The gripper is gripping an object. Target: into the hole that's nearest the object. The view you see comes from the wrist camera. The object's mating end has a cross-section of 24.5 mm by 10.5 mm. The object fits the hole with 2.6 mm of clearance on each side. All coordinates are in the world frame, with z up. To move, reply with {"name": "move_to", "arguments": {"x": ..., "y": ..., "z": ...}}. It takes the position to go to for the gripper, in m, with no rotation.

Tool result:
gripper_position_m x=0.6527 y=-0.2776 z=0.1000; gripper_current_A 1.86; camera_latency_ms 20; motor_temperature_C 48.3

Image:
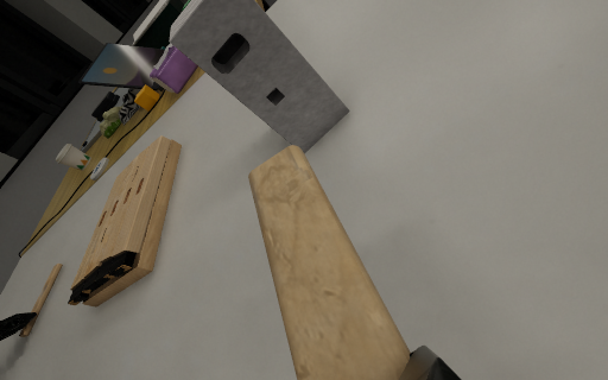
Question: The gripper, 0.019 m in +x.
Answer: {"name": "move_to", "arguments": {"x": 0.6717, "y": -0.2776, "z": 0.1000}}
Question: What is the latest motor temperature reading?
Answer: 48.3 C
